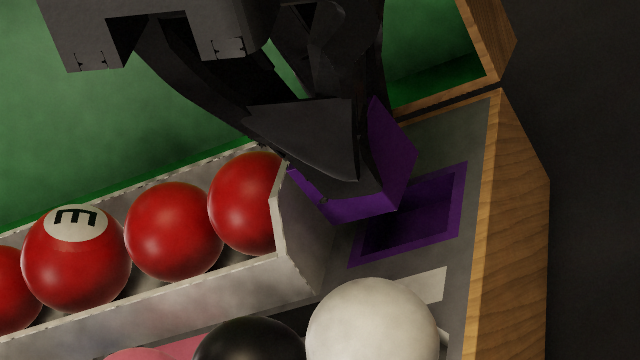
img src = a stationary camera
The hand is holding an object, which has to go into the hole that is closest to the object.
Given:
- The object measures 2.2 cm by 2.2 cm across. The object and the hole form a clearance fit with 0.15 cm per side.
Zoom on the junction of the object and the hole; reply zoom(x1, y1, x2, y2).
zoom(250, 60, 510, 320)
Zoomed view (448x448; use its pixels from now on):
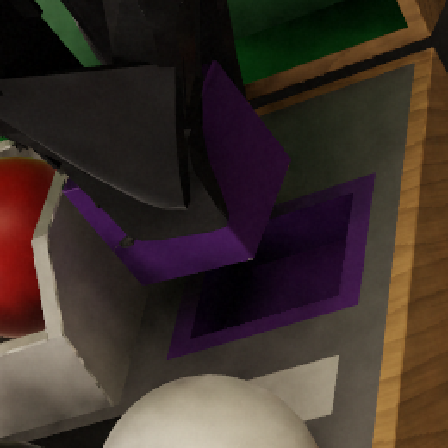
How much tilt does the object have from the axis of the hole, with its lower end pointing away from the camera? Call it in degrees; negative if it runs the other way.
0
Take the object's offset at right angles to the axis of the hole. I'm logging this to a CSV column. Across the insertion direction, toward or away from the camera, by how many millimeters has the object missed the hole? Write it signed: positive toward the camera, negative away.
-6
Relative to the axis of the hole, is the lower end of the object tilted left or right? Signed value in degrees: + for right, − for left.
+6
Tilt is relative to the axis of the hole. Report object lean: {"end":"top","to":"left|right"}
{"end":"top","to":"left"}
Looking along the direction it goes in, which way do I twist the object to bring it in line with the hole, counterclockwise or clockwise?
Twist it 11° counterclockwise.
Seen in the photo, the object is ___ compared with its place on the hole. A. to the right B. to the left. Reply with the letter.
B
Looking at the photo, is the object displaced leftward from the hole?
Yes
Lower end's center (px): x=218, y=224
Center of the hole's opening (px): x=273, y=264
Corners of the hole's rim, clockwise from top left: x=215, y=235, x=354, y=192, x=337, y=297, x=188, y=339
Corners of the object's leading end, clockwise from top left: x=183, y=190, x=294, y=159, x=255, y=260, x=141, y=289
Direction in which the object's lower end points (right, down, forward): [0.57, 0.68, 0.46]
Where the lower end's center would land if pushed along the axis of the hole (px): x=241, y=261
